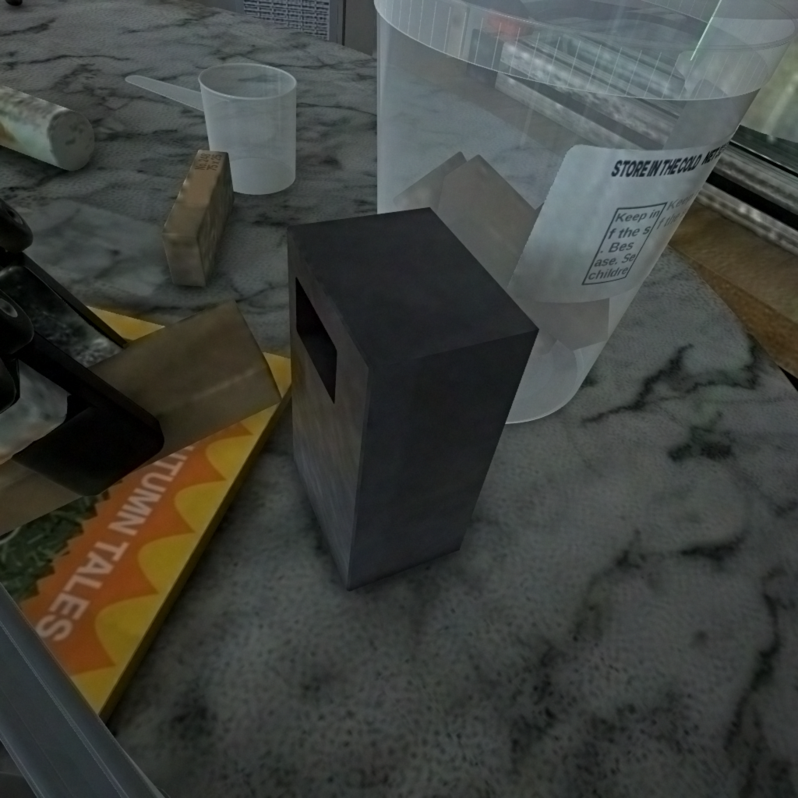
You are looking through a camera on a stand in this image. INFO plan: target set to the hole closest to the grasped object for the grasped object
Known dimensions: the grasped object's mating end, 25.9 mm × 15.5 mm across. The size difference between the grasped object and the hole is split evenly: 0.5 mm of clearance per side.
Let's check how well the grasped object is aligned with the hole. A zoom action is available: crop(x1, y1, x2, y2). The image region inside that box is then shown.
crop(30, 130, 400, 500)
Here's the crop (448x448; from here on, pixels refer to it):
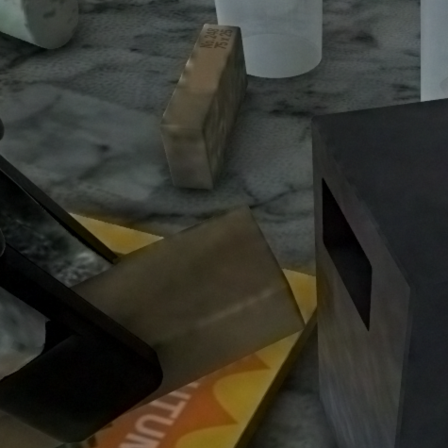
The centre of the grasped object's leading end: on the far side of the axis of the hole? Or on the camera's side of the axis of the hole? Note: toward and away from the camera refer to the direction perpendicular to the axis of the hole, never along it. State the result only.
Far side
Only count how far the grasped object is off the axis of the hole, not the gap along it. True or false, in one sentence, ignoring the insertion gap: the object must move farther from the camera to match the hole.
False, it must not move farther from the camera.
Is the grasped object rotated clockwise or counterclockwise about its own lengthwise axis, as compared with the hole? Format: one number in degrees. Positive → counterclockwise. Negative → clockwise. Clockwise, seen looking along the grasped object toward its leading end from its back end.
-3.6
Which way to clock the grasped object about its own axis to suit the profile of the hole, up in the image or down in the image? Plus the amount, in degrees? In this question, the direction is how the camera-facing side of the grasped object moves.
3.6 degrees up
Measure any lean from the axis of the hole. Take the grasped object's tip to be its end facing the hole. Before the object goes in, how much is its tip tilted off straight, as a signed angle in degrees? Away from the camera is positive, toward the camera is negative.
-6.6°
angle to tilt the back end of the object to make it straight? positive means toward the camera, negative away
+6.6°
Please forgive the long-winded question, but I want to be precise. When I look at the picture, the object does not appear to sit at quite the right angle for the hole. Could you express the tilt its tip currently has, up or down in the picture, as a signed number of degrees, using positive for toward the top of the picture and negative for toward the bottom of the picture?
+11.8°
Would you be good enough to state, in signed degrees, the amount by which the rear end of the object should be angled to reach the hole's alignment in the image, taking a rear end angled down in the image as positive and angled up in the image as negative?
-11.8°
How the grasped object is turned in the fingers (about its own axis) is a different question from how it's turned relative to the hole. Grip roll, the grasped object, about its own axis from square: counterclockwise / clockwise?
Clockwise
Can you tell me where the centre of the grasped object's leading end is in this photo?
(276, 264)
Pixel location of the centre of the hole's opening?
(345, 253)
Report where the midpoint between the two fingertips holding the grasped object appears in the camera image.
(105, 352)
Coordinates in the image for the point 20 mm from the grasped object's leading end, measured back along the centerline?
(184, 305)
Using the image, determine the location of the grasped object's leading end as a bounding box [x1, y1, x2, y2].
[245, 200, 308, 329]
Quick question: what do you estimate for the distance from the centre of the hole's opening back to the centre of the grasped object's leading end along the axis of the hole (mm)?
9.3
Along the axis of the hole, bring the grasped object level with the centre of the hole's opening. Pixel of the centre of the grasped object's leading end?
(320, 255)
